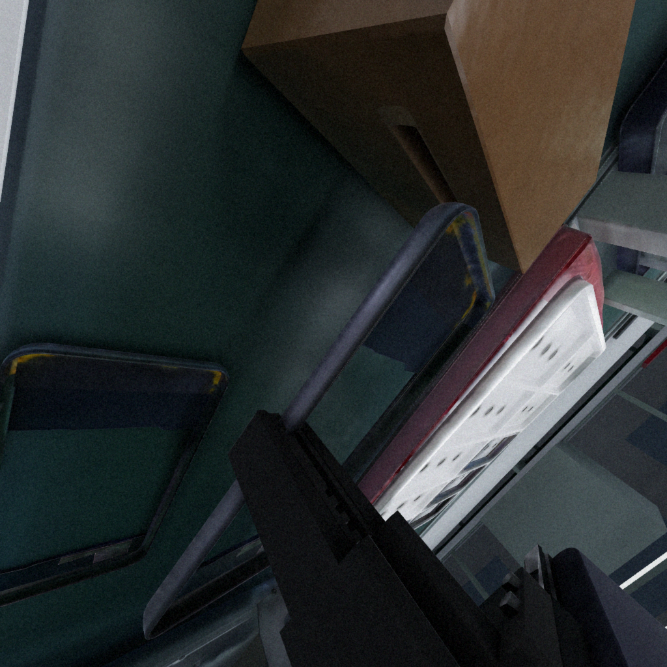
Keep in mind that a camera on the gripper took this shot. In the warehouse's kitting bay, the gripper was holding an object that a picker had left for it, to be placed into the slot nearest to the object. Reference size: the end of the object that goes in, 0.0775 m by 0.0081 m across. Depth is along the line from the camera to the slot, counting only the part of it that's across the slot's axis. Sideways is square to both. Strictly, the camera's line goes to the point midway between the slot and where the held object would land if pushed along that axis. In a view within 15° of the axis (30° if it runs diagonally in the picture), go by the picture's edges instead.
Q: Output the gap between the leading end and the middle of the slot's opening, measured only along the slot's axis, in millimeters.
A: 10.8

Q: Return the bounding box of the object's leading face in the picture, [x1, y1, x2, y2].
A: [448, 192, 496, 298]

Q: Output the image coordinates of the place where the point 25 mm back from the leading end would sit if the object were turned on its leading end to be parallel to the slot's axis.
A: (436, 321)

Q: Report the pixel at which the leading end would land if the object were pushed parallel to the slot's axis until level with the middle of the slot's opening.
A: (500, 230)

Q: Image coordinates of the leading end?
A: (479, 260)

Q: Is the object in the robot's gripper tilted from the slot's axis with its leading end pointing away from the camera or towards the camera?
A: Away

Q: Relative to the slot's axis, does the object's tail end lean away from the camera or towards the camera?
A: Towards

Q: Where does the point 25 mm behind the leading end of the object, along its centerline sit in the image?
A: (433, 319)

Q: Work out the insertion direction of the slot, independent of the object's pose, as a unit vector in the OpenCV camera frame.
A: [0.48, -0.83, -0.28]

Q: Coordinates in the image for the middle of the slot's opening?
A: (450, 205)

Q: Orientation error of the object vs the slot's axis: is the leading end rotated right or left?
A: Right

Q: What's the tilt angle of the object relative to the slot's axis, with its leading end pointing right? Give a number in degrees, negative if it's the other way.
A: +3

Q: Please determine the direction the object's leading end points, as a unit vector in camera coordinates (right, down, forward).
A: [0.57, -0.81, -0.17]

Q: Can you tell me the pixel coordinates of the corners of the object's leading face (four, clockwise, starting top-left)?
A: (448, 192), (477, 200), (496, 298), (480, 290)
